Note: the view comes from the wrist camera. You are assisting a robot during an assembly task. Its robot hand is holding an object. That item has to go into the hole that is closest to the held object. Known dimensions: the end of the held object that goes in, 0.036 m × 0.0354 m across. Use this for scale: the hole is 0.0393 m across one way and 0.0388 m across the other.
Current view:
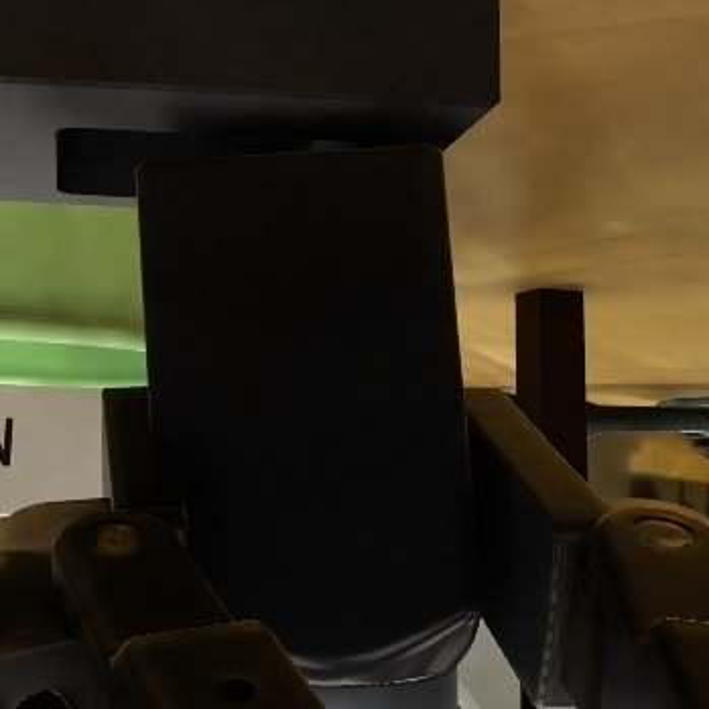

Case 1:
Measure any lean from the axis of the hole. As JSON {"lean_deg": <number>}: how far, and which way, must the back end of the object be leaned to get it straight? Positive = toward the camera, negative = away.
{"lean_deg": 4}

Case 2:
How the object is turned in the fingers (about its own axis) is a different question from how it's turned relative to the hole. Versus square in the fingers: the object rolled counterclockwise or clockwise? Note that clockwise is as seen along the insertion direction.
Counterclockwise

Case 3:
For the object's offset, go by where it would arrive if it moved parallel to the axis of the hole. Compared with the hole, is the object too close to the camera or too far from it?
Too close

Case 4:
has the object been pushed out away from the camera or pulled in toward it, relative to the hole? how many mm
pulled in toward the camera, 14.2 mm

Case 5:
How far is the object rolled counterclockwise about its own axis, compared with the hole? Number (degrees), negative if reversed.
11

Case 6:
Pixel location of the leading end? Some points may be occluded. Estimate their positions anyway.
(287, 177)

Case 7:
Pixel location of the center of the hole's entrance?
(194, 170)

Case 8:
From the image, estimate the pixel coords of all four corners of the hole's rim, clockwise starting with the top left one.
(55, 126), (365, 142), (308, 207), (56, 193)

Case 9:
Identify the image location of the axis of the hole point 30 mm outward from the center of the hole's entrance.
(186, 383)

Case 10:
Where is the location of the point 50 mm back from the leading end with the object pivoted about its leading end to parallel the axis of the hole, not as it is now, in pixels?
(278, 578)

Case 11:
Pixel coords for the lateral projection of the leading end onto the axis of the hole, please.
(193, 199)

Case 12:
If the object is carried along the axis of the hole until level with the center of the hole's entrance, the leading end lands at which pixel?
(287, 146)

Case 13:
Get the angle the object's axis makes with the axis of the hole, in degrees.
6 degrees
